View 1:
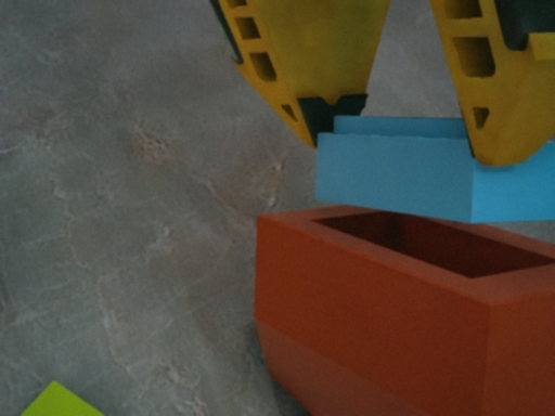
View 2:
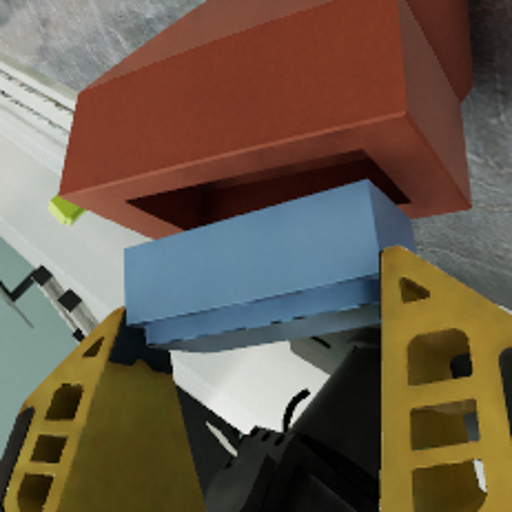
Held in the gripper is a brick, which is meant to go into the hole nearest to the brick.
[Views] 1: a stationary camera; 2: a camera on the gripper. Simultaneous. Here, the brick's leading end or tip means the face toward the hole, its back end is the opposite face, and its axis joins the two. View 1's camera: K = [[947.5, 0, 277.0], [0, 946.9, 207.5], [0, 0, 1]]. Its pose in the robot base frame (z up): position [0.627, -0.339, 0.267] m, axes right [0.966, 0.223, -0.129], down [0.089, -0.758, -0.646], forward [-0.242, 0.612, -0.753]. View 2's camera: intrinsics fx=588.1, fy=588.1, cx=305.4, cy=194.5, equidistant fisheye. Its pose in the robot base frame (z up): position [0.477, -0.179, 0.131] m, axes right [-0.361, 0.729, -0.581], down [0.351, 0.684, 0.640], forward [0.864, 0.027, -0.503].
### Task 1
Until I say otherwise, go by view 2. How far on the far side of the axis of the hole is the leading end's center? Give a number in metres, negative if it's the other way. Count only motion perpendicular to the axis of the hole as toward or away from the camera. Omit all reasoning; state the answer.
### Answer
+0.0003

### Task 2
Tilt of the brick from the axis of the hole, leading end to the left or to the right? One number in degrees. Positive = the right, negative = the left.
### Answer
-7

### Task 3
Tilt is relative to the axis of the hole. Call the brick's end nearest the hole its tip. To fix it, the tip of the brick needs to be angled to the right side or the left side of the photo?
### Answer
It needs to be angled to the right side.

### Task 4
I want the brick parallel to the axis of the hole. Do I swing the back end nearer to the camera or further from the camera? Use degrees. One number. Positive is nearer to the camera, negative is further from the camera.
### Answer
0

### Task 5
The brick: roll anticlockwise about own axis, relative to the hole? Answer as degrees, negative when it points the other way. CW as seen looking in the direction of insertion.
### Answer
-2

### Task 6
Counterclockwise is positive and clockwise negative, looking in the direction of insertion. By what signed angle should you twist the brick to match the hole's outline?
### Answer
+2°

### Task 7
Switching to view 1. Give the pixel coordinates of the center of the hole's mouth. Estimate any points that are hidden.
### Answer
(428, 239)

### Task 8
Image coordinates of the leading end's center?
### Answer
(430, 209)

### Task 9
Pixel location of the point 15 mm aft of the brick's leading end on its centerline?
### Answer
(433, 152)

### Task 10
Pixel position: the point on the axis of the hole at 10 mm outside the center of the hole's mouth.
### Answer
(430, 203)

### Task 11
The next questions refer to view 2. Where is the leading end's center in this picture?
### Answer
(266, 234)

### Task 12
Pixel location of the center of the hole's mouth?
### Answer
(264, 202)

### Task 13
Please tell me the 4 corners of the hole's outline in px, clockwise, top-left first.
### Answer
(123, 201), (362, 148), (412, 202), (199, 238)

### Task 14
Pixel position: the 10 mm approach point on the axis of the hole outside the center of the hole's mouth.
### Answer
(263, 241)

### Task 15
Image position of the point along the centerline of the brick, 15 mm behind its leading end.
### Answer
(272, 295)

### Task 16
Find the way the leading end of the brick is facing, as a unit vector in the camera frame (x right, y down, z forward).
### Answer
[-0.12, -0.92, 0.37]

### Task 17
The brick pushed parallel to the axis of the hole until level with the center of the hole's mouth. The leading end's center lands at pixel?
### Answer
(267, 202)

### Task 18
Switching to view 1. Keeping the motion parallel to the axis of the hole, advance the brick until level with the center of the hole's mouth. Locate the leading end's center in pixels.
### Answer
(428, 239)
